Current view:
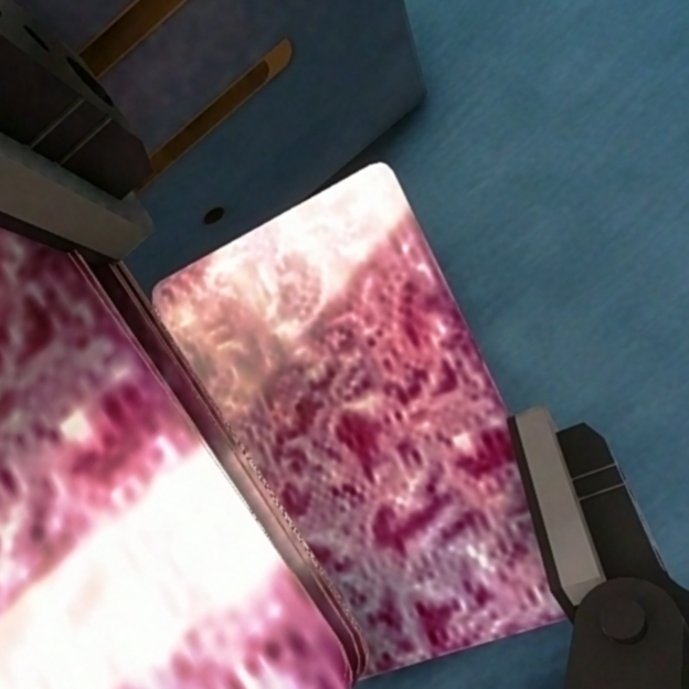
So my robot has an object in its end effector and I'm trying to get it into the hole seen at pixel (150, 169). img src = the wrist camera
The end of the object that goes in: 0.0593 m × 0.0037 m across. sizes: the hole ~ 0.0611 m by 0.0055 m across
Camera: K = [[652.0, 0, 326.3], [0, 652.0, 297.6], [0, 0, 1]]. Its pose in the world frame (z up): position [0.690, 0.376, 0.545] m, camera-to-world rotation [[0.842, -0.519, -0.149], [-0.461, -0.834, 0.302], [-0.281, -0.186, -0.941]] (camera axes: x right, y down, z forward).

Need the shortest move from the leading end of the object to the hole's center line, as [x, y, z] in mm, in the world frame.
[-8.4, -1.2, 10.5]
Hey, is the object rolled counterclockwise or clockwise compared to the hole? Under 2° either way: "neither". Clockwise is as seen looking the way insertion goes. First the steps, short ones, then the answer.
Across its leading end, its midline runs from (146, 289) to (385, 159)
Matched to the hole, that would run from (135, 288) to (389, 164)
So it's rolled about 9° counterclockwise
So: counterclockwise
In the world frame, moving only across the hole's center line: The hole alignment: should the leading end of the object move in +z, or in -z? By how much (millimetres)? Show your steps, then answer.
Move right ≈ -10.2 mm, along [0.97, 0.14, -0.17]
Move away from the camera ≈ -8.9 mm, along [-0.17, -0.02, -0.98]
z: -10.2 × -0.17 + -8.9 × -0.98 = 10.5 mm
So: +z, 10.5 mm
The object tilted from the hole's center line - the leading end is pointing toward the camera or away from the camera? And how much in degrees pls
toward, 12°
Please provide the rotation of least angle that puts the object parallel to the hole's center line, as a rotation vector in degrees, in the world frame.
[-9, -1, 15]
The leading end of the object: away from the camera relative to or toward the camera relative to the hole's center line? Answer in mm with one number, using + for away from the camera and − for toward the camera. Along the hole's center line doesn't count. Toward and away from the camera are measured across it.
8.9
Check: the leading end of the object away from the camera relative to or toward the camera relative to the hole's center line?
away
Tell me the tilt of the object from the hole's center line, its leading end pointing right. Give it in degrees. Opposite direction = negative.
13
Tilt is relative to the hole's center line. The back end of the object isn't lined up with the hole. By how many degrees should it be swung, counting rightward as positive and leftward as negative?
+13°
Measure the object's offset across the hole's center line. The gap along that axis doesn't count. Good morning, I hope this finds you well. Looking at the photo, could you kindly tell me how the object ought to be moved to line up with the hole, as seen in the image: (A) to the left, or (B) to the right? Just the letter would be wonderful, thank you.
A
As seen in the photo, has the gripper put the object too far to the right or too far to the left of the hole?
It has put it too far to the right.
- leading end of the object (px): (258, 228)
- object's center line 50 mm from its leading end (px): (359, 463)
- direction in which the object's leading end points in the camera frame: [-0.40, -0.91, 0.13]
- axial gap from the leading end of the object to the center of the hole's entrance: 19.7 mm
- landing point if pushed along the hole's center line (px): (207, 161)
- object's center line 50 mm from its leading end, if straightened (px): (412, 433)
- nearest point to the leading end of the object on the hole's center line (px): (202, 242)
